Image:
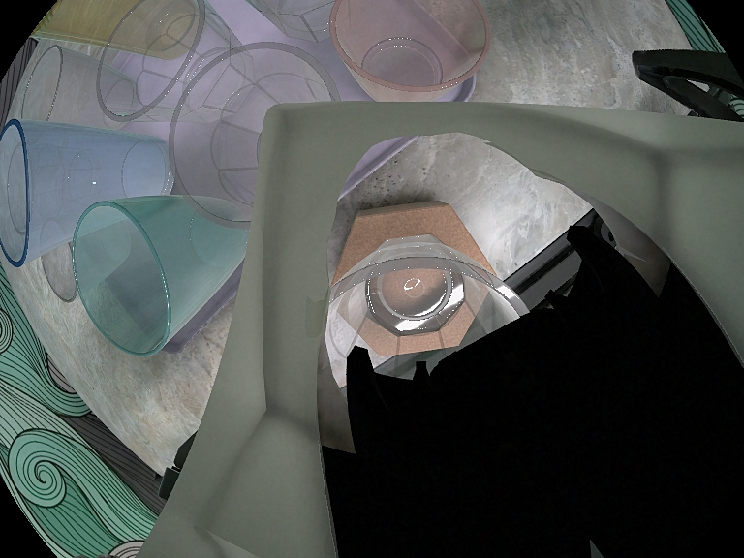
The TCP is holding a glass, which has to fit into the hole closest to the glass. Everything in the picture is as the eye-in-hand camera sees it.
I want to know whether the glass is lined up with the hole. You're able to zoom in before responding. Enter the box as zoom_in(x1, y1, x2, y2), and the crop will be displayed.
zoom_in(290, 180, 510, 400)
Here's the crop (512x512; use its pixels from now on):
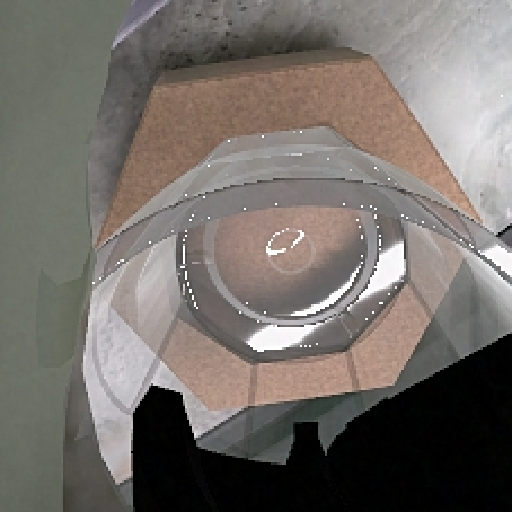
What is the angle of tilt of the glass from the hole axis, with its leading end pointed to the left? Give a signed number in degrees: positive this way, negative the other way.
-4
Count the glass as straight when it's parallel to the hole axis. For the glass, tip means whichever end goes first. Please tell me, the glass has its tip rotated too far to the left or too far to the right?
Too far to the right.
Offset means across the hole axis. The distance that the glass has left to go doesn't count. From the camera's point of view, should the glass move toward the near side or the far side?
Toward the far side.
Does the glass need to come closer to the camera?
No.
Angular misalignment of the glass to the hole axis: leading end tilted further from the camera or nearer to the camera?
Further
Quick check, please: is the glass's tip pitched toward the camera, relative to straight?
No
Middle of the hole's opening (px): (287, 250)
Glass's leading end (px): (290, 246)
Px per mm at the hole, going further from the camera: 3.4
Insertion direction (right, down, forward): [0.03, -0.33, 0.94]
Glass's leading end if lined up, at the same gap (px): (289, 259)
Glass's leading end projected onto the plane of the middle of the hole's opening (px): (287, 238)
